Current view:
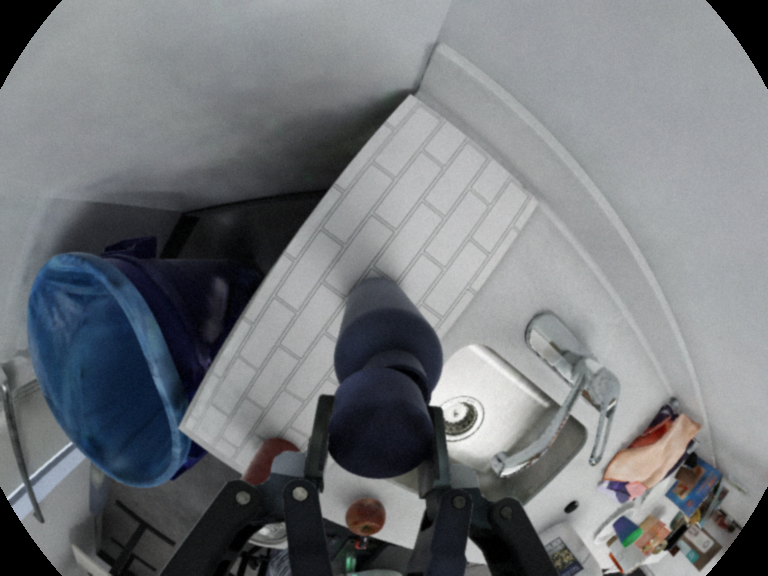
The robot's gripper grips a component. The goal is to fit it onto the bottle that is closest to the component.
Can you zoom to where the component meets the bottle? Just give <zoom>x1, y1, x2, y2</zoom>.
<zoom>260, 290, 470, 500</zoom>
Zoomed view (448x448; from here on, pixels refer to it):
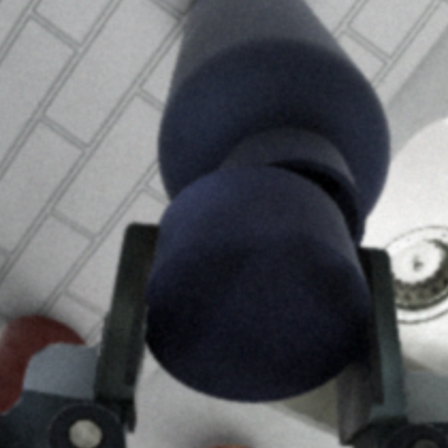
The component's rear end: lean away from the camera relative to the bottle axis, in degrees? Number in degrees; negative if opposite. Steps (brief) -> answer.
Leading end at (251, 250)
20 mm back along its center line: (255, 304)
If it were straight, that would be at (257, 303)
The difference has a component of 1.0 px farther from the camera
At about 4.08 px/mm, that's 1.0 / 4.08 = 0.2 mm
Its rear end leans asin(0.2 / 20) = 1° that way, so its leading end points closer to the camera
Answer: 1
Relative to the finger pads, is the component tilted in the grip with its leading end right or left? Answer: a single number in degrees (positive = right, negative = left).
0
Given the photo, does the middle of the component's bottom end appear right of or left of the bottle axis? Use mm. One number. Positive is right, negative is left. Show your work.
Leading end at (251, 250), bottle at (291, 228)
Gap along the axis ≈ 13.3 mm
Pushed straight on, it lands at (248, 221)
Its miss has a component of 41.1 px left
Scale that way ≈ 4.22 px/mm
Offset = 41.1 / 4.22 = 9.7 mm
Answer: -9.7
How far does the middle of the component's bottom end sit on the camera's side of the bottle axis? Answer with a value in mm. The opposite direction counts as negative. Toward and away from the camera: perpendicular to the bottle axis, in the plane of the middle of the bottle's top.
3.8
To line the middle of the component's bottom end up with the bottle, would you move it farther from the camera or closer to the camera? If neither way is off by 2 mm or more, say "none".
Farther
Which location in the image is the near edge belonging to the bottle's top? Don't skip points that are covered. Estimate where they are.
(281, 160)
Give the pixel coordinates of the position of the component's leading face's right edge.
(348, 235)
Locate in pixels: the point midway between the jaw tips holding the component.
(252, 256)
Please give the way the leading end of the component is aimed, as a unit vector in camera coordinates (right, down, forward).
[-0.05, -0.17, 0.98]
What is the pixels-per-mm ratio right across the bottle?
4.2
